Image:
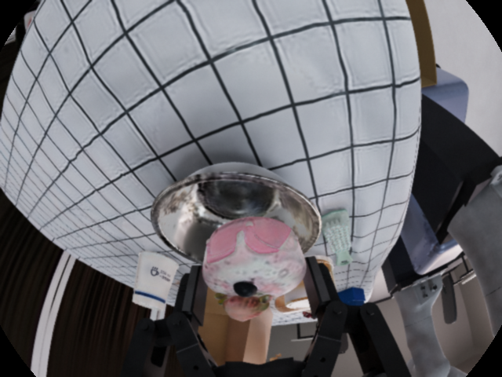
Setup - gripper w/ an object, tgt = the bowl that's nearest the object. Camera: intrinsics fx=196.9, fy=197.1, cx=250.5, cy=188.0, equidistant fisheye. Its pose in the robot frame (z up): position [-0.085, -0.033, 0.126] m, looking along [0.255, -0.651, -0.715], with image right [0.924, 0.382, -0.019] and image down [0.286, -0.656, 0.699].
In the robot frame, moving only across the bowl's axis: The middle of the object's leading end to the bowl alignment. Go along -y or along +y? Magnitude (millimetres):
-y, 7.4 mm
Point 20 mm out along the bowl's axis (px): (232, 263)
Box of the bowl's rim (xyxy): [155, 179, 316, 269]

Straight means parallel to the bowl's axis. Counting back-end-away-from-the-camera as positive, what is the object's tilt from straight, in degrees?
-5 degrees

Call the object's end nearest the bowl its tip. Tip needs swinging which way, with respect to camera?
Toward the camera.
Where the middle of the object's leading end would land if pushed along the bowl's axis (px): (254, 239)
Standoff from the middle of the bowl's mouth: 3.7 mm
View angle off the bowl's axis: 60°
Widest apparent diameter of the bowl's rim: 161 px
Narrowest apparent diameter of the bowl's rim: 90 px

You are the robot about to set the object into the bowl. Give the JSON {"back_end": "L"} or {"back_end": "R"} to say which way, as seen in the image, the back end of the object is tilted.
{"back_end": "R"}

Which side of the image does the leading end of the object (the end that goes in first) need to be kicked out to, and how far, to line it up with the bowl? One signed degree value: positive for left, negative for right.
-4°

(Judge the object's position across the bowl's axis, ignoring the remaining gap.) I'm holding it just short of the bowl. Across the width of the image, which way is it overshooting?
To the right.

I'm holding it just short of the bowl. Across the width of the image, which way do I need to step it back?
To the left.

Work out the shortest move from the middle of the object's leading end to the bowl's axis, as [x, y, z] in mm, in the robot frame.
[-13.6, -7.4, 0.0]
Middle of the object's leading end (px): (254, 243)
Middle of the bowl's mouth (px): (234, 239)

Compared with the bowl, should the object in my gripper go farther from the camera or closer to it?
It should go farther from the camera.

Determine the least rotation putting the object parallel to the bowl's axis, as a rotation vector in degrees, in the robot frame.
[6, -2, 0]
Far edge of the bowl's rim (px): (235, 269)
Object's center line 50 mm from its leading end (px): (259, 307)
